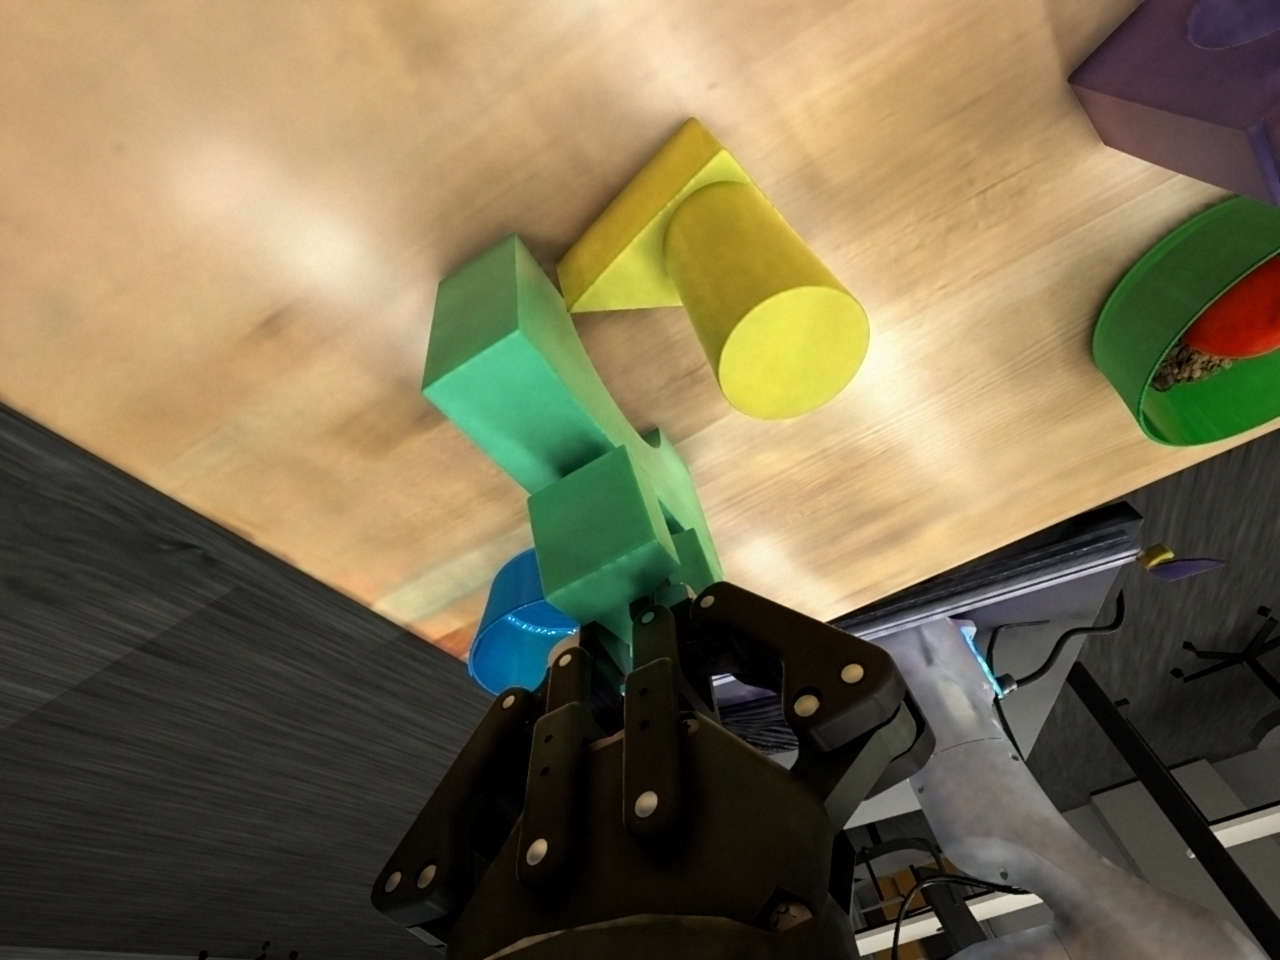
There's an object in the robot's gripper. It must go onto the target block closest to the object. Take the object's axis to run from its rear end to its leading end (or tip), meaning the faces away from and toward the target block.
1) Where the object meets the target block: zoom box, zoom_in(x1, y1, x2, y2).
zoom_in(250, 180, 790, 720)
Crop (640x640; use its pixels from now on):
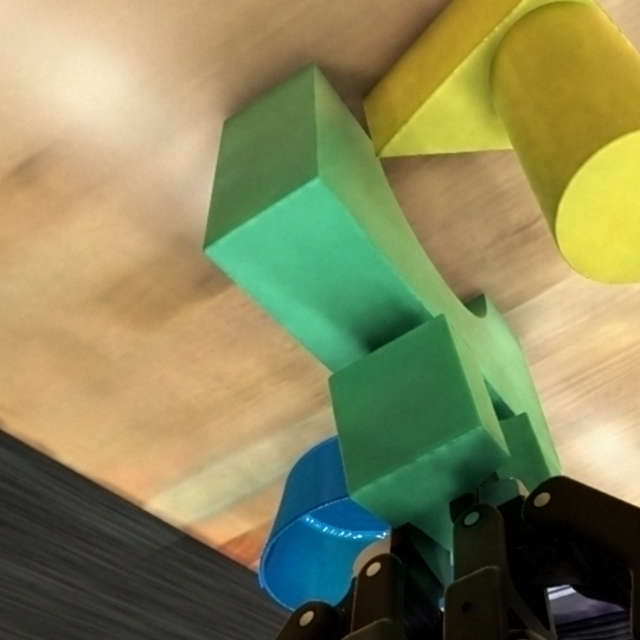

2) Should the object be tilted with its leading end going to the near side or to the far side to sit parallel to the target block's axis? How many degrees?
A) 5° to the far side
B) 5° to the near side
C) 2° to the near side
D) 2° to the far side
A

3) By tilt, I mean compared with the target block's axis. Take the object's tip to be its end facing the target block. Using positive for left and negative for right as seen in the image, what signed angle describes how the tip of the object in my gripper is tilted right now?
4°

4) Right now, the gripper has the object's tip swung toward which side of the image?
Left
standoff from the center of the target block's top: 13 mm
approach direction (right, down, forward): [-0.16, -0.68, 0.72]
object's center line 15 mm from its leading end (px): [458, 449]

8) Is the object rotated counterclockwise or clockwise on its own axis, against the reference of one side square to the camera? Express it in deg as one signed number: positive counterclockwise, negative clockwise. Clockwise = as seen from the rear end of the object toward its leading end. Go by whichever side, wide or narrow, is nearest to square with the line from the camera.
18
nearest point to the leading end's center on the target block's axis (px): [424, 413]
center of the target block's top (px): [419, 384]

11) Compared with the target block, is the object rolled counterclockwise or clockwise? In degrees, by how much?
1° clockwise

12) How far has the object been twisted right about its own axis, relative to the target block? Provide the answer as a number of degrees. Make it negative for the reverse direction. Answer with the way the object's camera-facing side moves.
1
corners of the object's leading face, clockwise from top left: [322, 378], [442, 311], [546, 435], [450, 483]
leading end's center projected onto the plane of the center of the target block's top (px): [441, 381]
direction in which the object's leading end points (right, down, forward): [-0.25, -0.72, 0.65]
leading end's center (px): [446, 410]
